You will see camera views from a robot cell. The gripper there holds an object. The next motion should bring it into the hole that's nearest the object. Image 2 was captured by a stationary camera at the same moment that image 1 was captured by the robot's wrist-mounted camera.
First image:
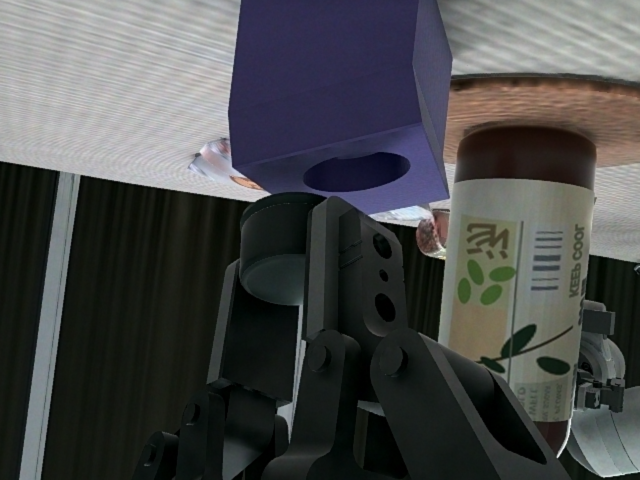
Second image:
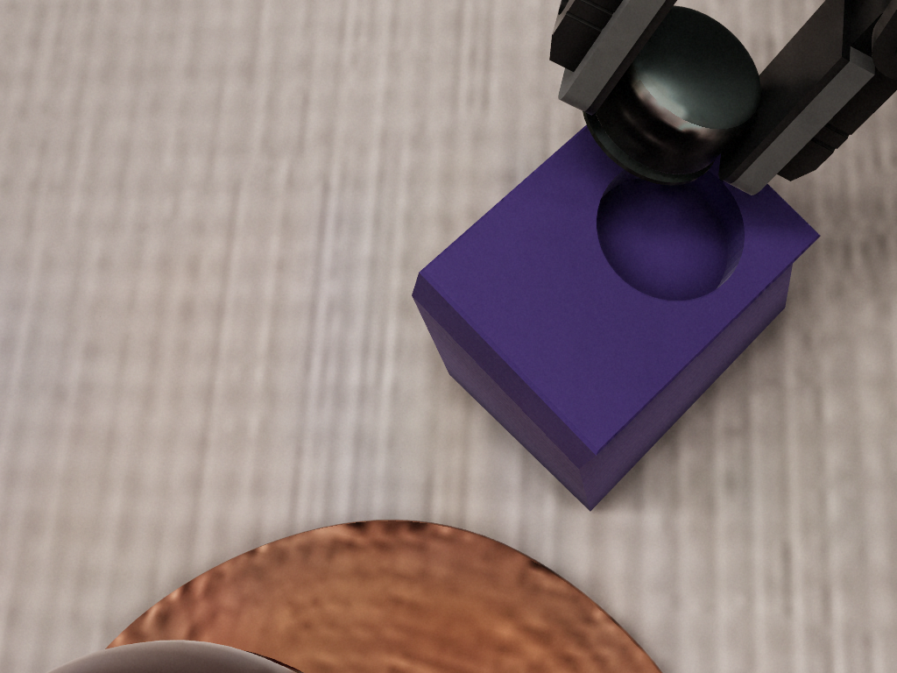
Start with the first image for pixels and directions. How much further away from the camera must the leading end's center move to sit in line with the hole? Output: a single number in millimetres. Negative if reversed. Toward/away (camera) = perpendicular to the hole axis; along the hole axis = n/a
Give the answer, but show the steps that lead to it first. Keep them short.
The first image: leading end at (295, 224), hole at (356, 173)
The second image: leading end at (650, 119), hole at (670, 228)
Let g be the gap along the axis, d the offset away from the first image's camera, and s the offset to the right in the first image
s ≈ -18.5 mm
In the first image it looks 11.3 mm out along the axis: 0.94 g + 0.34 d + 0.02 s = 11.3
In the second image it looks 13.8 mm out along the axis: 0.43 g - 0.83 d - 0.35 s = 13.8
Solving: g = 13.1 mm, d = -2.0 mm
=> 2.0
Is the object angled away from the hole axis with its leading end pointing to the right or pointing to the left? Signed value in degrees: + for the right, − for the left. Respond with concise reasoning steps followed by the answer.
Leading end at (295, 224)
10 mm back along its center line: (295, 256)
If it were straight, that would be at (298, 260)
The difference has a component of 2.2 px to the left
At about 3.76 px/mm, that's 2.2 / 3.76 = 0.6 mm
Its back end leans asin(0.6 / 10) = 3° that way, so its leading end points to the right
=> 3
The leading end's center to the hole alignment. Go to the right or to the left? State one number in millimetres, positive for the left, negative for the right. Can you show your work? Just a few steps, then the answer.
Leading end at (295, 224), hole at (356, 173)
Gap along the axis ≈ 13.2 mm
Pushed straight in, it lands at (290, 179)
Its miss has a component of 66.3 px to the left
Scale that way ≈ 3.58 px/mm
Offset = 66.3 / 3.58 = 18.5 mm
=> -18.5
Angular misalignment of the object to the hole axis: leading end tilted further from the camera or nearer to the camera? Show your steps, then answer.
If it were straight, the object would be seen about 74° from end-on
It's seen about 56° from end-on
Its back end leans 74 - 56 = 18° nearer to the camera, so its leading end points further from the camera
=> Further
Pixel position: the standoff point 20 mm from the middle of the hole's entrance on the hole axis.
(365, 242)
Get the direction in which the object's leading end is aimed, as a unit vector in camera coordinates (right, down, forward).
[-0.03, -0.84, 0.54]
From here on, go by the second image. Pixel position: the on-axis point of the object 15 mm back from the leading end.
(689, 73)
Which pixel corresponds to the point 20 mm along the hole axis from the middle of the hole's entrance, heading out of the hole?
(700, 191)
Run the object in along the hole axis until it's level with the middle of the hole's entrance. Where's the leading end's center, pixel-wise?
(633, 146)
